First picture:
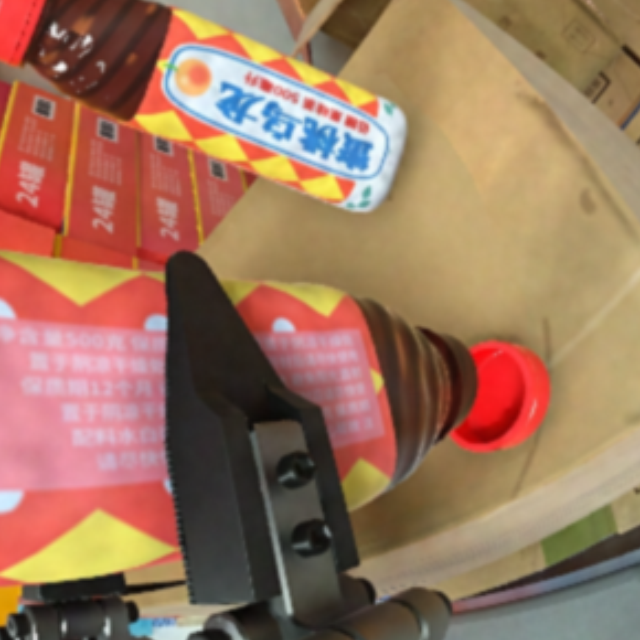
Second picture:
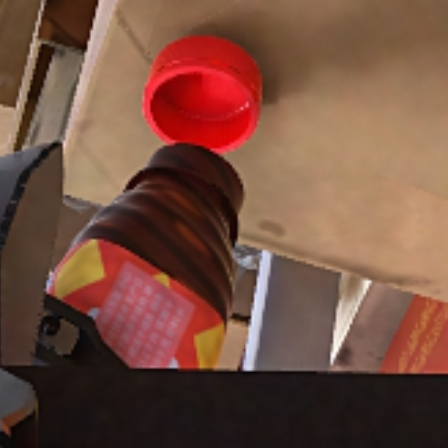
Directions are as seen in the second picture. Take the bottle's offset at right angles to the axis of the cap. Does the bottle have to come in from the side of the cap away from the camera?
Yes

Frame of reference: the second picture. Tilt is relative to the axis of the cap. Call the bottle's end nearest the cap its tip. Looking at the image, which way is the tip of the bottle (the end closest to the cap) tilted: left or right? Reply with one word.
right

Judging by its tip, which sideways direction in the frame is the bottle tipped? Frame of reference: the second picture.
Right

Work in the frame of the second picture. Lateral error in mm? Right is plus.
2 mm

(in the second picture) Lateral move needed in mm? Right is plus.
-2 mm

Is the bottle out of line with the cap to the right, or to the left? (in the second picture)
right
